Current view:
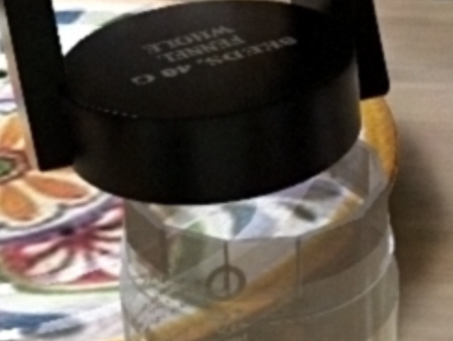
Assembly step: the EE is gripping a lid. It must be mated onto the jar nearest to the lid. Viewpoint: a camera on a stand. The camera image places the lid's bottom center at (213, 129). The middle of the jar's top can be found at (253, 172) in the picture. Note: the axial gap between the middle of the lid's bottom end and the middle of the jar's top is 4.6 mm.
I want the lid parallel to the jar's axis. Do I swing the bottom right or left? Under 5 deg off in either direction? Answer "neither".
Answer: neither
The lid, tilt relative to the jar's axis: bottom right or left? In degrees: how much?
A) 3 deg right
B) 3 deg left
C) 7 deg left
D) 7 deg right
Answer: A
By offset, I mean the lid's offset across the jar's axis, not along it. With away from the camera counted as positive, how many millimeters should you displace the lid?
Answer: -6.4 mm
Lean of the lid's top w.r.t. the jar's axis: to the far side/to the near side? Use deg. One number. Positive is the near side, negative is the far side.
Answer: 0
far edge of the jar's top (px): (249, 114)
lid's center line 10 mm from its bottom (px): (206, 72)
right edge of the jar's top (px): (385, 166)
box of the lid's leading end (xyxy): [66, 67, 360, 206]
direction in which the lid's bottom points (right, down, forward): [0.10, 0.92, 0.39]
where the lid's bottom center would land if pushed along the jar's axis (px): (214, 154)
